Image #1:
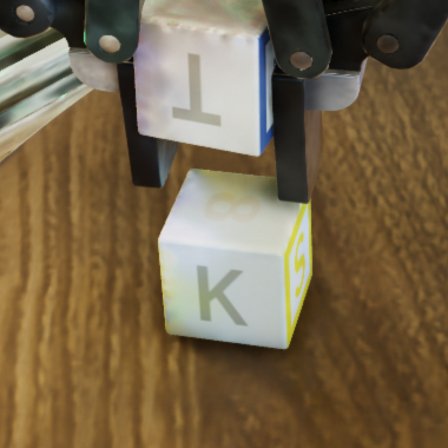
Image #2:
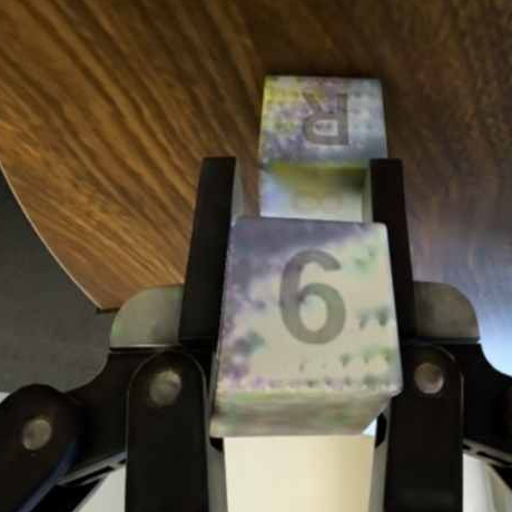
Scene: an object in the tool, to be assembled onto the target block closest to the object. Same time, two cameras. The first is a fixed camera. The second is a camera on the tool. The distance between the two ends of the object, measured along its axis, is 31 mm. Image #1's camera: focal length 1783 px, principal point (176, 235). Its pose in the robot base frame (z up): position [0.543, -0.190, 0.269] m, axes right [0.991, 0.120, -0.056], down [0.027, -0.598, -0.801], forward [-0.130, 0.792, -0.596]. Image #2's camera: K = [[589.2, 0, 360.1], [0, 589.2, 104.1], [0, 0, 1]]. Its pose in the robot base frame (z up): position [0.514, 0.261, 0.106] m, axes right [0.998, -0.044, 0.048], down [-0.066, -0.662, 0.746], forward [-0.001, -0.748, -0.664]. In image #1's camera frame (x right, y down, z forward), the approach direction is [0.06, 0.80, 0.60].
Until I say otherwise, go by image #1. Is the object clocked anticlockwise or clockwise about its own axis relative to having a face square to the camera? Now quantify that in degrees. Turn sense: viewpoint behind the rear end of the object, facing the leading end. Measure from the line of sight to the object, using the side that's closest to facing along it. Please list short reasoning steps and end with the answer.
Across its leading end, its midline runs from (162, 101) to (282, 124)
Square to the camera, that would run from (157, 115) to (286, 110)
So it's rolled about 22° clockwise
=> clockwise, 22 deg

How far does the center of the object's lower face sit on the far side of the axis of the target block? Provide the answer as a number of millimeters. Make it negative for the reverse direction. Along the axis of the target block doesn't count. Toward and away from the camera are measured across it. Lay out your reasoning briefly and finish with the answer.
Image #1: leading end at (221, 112), target block at (235, 208)
Image #2: leading end at (299, 253), target block at (321, 202)
Let g be the gap along the axis, d the offset away from image #1's camera, and s the offset to the right in image #1
s ≈ -2.0 mm
In image #1 it looks 21.9 mm out along the axis: 0.81 g + 0.59 d = 21.9
In image #2 it looks 10.3 mm out along the axis: 0.85 g - 0.52 d - 0.11 s = 10.3
Solving: g = 18.8 mm, d = 11.3 mm
=> 11.3

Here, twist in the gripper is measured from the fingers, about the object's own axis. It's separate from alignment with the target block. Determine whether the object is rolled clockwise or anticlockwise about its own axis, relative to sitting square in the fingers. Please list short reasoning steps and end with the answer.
Across its leading end, its midline runs from (162, 101) to (282, 124)
Square in the fingers, that would run from (159, 106) to (285, 119)
So it's rolled about 9° clockwise
=> clockwise

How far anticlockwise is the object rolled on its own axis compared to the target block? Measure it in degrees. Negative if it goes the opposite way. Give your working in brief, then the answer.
Across its leading end, its midline runs from (162, 101) to (282, 124)
Matched to the target block, that would run from (159, 106) to (285, 119)
So it's rolled about 8° clockwise
=> -8
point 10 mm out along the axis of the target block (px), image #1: (233, 172)
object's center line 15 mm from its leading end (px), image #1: (220, 56)
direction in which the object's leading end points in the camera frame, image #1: [0.04, 0.80, 0.60]
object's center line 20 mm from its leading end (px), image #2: (299, 353)
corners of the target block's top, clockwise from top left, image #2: (256, 166), (389, 168), (375, 233), (260, 233)
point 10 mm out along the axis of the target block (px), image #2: (321, 240)
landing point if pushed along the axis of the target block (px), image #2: (301, 177)
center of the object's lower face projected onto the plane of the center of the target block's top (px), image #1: (225, 180)

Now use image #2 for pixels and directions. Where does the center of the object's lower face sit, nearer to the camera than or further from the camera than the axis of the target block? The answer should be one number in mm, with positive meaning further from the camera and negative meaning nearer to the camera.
-10.5

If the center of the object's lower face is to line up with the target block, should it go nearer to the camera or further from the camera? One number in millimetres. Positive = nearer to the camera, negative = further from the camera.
-10.5
